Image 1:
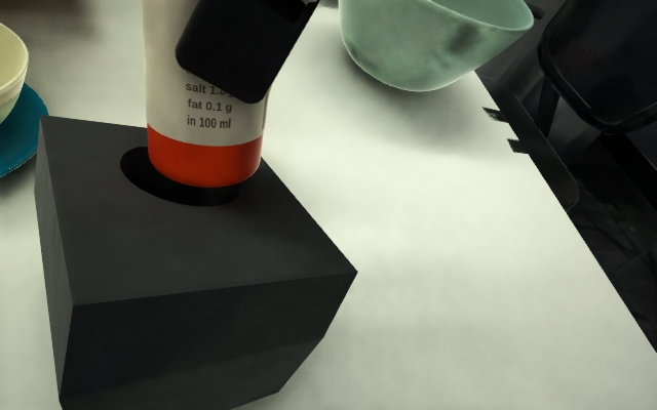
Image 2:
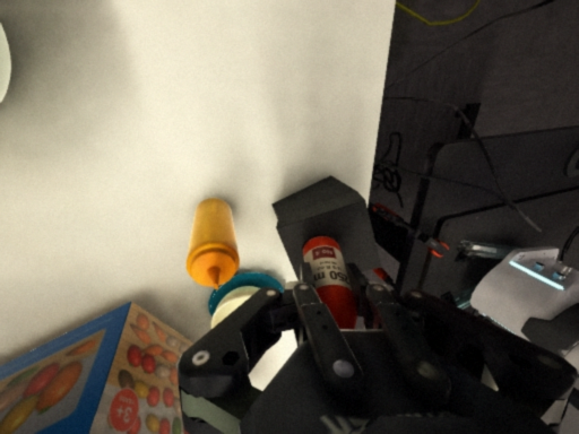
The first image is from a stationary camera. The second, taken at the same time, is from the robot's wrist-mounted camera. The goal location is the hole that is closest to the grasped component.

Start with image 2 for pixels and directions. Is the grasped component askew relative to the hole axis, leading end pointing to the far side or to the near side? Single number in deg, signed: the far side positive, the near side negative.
-11.6

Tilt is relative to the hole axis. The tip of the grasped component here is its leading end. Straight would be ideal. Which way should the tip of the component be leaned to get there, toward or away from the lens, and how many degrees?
Away from the lens, 11.6°

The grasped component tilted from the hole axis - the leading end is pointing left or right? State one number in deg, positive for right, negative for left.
-0.3

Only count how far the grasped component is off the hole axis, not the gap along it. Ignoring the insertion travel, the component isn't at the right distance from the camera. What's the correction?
Move it farther from the camera.

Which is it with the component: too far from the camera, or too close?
Too close to the camera, 5.6 mm.

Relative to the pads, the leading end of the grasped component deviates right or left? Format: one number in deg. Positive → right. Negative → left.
-1.2
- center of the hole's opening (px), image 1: (184, 173)
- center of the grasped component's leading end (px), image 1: (205, 164)
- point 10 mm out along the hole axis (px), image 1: (191, 144)
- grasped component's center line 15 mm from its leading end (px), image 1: (207, 119)
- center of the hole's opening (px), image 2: (320, 251)
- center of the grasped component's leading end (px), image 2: (320, 248)
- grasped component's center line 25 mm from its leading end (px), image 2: (324, 269)
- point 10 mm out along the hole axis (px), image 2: (322, 257)
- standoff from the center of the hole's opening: 0.42 cm
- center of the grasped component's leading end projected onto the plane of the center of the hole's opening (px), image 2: (320, 246)
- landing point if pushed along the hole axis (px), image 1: (202, 175)

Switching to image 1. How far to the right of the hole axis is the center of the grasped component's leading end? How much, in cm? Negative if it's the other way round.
0.54

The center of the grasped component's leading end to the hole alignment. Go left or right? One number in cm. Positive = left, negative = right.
0.54
